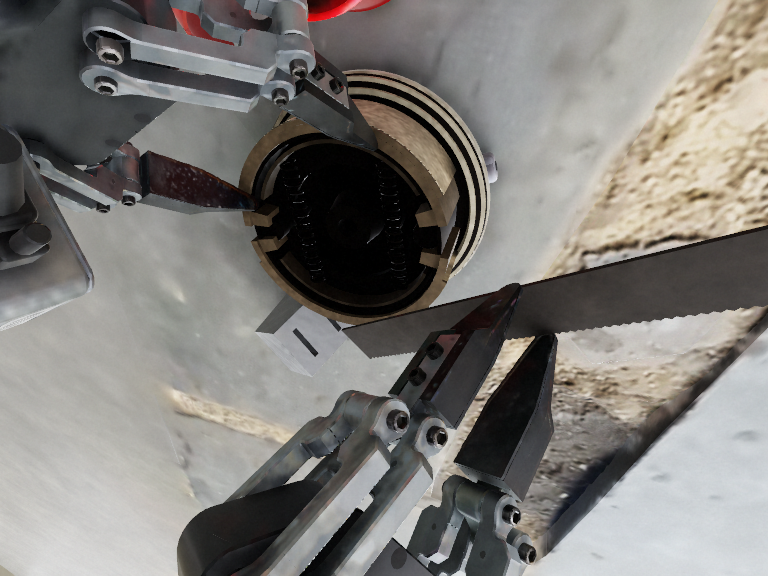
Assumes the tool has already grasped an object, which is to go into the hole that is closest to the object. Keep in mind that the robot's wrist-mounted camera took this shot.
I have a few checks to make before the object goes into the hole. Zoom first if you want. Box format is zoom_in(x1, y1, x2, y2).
zoom_in(200, 110, 520, 430)
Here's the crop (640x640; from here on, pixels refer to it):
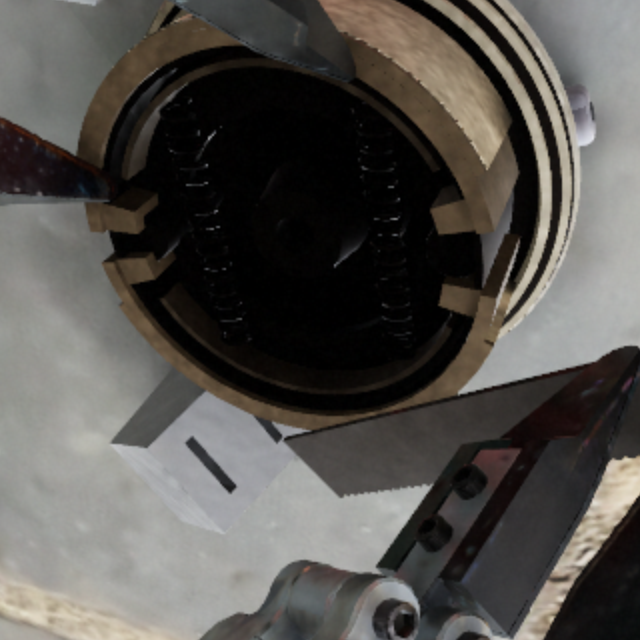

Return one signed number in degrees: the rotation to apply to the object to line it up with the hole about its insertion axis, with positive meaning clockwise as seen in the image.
4.0
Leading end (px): (312,467)

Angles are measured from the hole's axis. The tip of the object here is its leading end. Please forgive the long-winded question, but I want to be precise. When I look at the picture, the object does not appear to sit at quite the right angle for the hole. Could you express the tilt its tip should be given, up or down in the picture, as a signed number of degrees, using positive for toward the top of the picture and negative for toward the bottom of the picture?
+10.2°

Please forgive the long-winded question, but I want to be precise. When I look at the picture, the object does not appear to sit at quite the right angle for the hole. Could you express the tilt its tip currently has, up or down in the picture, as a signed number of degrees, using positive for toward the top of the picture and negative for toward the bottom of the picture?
-10.2°
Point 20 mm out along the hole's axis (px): (234,468)

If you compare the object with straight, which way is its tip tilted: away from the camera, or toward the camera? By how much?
Toward the camera, 3.5 degrees

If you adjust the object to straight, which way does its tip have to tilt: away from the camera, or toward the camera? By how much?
Away from the camera, 3.5 degrees
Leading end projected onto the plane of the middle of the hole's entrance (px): (192,453)
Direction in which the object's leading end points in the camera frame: [-0.63, 0.21, 0.75]
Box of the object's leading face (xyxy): [282, 436, 342, 497]
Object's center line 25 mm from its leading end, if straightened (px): (362,473)
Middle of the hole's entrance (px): (211,465)

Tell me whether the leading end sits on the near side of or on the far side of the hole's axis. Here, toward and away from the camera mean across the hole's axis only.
Near side

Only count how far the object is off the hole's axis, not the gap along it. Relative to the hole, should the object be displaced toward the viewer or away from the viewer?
Away from the viewer
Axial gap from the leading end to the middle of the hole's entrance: 87.3 mm
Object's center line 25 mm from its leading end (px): (368,457)
